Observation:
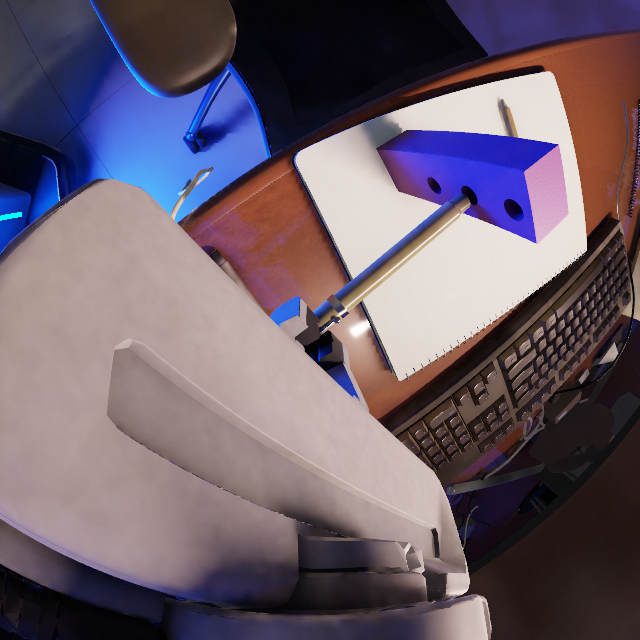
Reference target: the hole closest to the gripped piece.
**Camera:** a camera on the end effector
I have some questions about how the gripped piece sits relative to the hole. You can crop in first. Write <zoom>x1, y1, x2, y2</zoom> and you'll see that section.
<zoom>390, 160, 490, 260</zoom>
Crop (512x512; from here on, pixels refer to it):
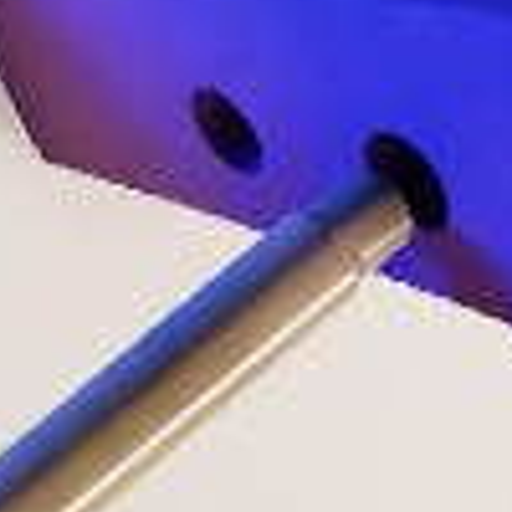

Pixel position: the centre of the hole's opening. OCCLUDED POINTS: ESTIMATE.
[406, 182]

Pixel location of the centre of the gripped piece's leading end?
[383, 203]

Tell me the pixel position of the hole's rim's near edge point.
[430, 163]

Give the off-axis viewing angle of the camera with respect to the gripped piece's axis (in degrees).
60

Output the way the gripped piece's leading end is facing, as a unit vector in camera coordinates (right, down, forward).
[0.76, -0.64, -0.07]

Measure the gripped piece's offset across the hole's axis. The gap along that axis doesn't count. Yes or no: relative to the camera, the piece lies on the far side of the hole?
Yes

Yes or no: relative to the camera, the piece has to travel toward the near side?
Yes

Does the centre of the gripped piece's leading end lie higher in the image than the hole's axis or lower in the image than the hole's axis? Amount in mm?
0.3 mm lower

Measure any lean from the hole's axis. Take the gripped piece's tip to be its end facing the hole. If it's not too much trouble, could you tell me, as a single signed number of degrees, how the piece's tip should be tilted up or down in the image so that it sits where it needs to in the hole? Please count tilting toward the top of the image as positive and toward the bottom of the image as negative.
-3°

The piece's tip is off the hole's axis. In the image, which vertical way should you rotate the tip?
Down
